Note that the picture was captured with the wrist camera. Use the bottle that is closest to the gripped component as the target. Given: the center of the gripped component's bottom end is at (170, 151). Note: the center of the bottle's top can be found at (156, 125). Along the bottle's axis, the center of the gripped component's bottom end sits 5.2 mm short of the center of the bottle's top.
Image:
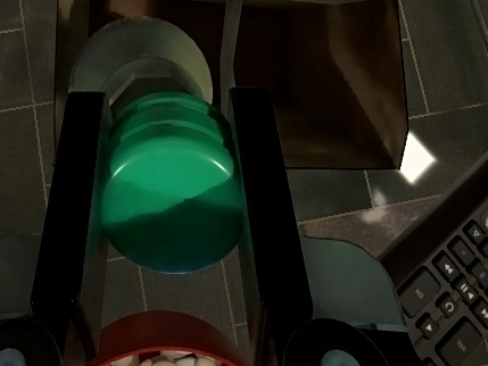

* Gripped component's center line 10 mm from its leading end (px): (171, 185)
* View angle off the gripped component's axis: 34°
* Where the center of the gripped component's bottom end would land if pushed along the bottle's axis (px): (168, 145)
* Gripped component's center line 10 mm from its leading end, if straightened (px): (177, 164)
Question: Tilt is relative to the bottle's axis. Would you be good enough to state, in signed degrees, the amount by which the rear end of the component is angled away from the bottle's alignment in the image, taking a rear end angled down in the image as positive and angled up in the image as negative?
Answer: +21°
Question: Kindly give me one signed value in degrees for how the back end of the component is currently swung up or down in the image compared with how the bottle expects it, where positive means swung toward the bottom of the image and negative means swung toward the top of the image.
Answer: +21°
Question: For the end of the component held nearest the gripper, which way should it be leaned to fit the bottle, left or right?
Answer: right
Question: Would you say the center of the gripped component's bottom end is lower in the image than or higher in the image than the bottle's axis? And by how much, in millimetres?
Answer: 4 mm lower
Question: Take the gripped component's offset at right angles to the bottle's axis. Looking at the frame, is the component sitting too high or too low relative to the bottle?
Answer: Too low
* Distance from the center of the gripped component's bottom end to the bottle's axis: 5 mm
